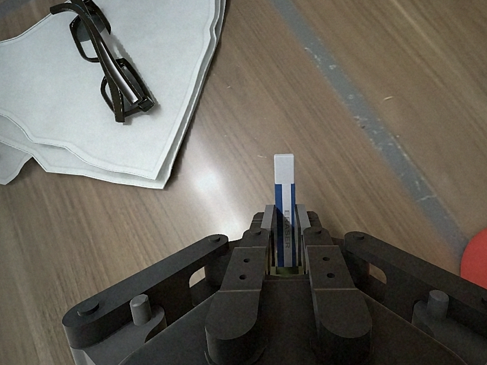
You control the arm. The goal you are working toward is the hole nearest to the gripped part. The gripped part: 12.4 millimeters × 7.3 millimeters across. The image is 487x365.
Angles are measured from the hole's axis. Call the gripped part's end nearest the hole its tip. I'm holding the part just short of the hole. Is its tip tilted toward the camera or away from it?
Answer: Away from the camera.

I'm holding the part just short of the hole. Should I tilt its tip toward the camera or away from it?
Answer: Toward the camera.

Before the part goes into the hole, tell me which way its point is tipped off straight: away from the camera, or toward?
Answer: Away

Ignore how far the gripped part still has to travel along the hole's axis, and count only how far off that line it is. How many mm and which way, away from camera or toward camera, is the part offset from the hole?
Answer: 4.8 mm away from the camera.

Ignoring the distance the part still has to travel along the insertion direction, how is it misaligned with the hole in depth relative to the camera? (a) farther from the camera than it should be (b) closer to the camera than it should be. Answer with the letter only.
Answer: a
